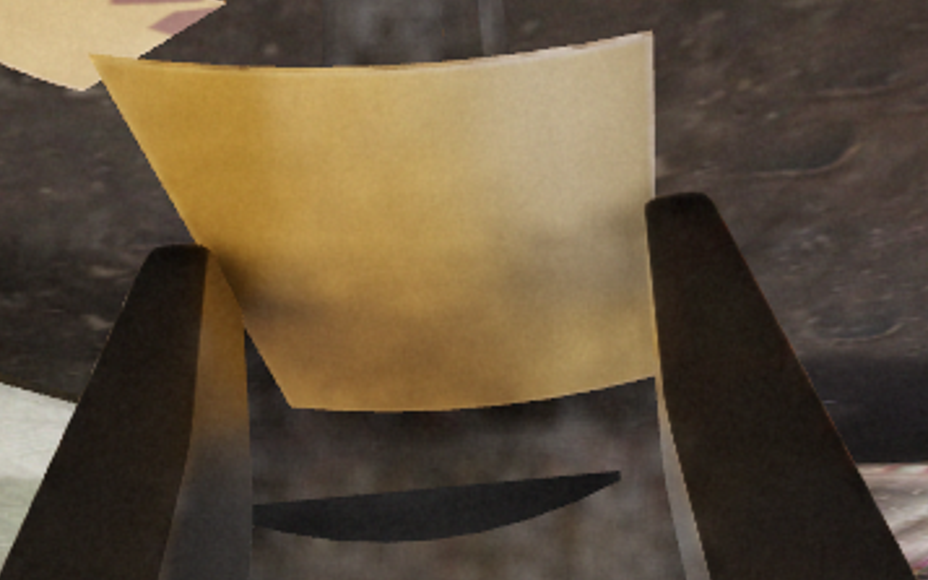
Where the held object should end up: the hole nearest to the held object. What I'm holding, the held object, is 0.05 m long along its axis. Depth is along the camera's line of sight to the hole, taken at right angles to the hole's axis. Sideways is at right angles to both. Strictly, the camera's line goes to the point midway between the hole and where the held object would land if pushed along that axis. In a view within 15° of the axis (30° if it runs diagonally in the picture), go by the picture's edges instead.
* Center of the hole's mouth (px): (421, 515)
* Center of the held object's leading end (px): (473, 400)
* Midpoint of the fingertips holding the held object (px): (444, 232)
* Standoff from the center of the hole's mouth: 6.2 mm
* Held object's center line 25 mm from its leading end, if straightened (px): (414, 262)
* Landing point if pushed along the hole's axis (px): (485, 428)
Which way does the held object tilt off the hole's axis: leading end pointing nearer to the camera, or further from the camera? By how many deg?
1.5° nearer
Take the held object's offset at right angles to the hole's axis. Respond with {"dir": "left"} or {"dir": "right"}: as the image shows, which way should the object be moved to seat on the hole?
{"dir": "left"}
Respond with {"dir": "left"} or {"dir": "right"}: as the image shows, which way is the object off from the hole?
{"dir": "right"}
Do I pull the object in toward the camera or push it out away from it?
Pull it in toward the camera, 4.0 mm.
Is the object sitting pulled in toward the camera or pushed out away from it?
Pushed out away from the camera, 4.0 mm.
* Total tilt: 1.5°
